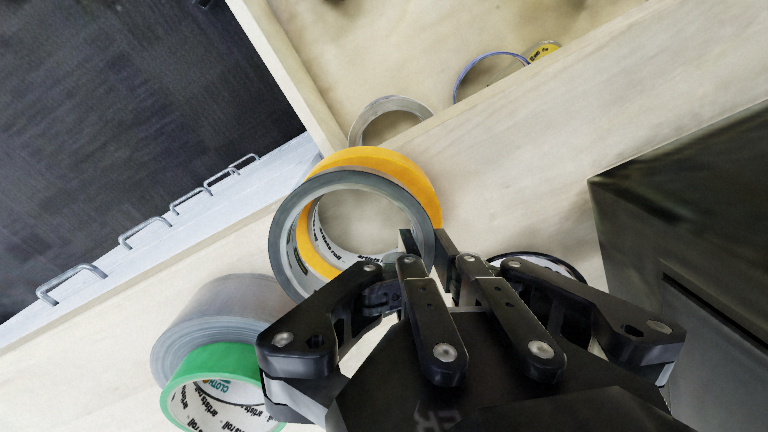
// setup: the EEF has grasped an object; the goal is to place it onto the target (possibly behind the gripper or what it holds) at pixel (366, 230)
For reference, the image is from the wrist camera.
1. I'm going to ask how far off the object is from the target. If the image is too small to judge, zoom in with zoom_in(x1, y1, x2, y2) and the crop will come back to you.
zoom_in(230, 90, 510, 370)
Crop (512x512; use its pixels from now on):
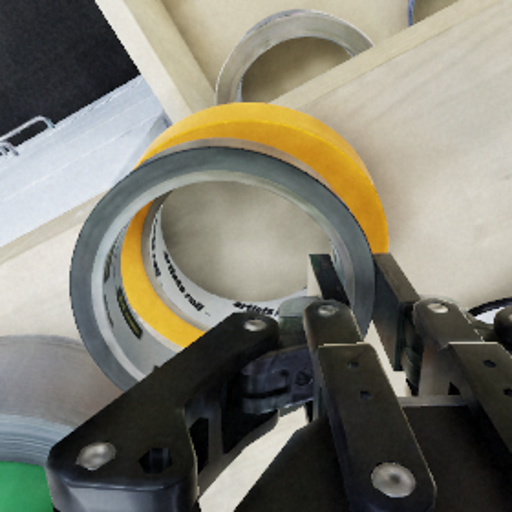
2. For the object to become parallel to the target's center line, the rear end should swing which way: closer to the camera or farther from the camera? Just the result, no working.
farther
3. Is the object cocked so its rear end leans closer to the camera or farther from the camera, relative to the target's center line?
closer
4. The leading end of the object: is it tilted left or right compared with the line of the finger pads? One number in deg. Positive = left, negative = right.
0
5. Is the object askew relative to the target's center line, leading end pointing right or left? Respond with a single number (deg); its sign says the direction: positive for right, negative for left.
0
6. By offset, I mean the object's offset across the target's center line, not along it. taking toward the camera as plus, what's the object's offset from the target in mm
+1.6 mm
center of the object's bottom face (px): (228, 271)
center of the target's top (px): (249, 256)
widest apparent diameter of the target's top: 282 px
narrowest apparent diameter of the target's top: 243 px
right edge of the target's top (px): (386, 267)
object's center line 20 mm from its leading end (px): (225, 294)
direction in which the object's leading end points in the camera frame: [-0.06, -0.29, 0.95]
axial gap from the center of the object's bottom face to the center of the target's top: 14.2 mm
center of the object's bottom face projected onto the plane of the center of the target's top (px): (230, 251)
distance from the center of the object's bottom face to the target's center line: 7.5 mm
